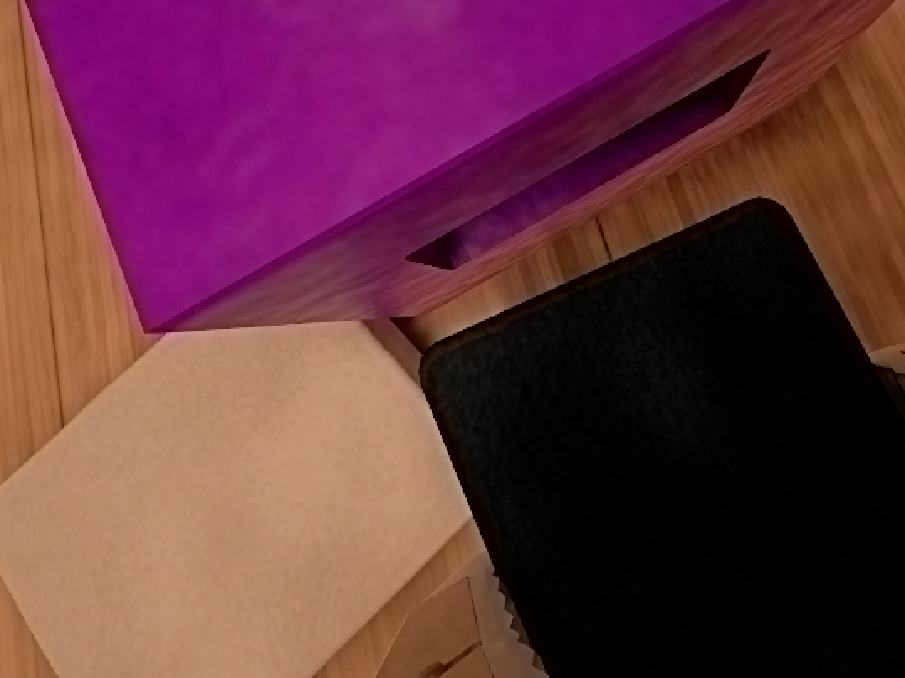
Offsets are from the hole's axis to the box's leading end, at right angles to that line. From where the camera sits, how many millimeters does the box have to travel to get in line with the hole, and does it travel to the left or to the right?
8.7 mm, to the right

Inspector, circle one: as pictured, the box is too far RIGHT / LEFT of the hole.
Left

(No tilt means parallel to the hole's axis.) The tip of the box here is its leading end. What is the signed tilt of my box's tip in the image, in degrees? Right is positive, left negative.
5°

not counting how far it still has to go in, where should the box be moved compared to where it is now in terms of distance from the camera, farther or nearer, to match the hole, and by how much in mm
nearer, 3.6 mm

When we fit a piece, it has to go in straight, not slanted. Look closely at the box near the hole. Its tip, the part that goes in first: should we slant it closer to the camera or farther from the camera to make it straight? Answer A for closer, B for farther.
B

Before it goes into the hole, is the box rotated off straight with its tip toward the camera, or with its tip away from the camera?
It's rotated with its tip toward the camera.
